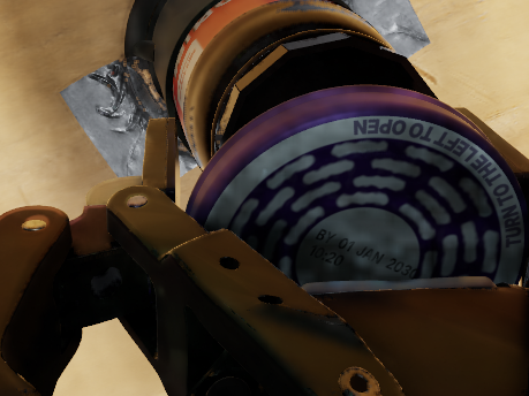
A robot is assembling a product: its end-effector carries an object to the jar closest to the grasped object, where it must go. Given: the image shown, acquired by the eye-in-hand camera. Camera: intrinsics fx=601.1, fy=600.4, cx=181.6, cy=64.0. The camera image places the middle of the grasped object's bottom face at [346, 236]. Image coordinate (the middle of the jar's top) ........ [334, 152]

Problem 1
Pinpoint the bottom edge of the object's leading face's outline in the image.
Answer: [331, 364]

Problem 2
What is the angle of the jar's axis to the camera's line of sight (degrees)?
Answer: 29

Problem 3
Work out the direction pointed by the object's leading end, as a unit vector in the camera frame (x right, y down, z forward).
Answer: [-0.03, -0.33, 0.94]

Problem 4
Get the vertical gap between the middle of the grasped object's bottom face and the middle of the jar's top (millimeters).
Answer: 34.7

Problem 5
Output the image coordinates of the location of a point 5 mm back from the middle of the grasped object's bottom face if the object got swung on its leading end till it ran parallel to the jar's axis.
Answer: [355, 249]

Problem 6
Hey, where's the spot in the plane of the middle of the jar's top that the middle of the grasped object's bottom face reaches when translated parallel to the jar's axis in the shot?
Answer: [297, 169]

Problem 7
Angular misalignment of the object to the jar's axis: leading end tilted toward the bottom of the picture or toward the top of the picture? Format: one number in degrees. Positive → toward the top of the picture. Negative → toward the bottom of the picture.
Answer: 6

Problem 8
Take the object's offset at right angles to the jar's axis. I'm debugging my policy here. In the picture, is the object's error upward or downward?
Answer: Downward

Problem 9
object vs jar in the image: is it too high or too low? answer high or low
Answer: low

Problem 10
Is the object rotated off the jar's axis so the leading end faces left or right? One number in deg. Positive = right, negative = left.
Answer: 4
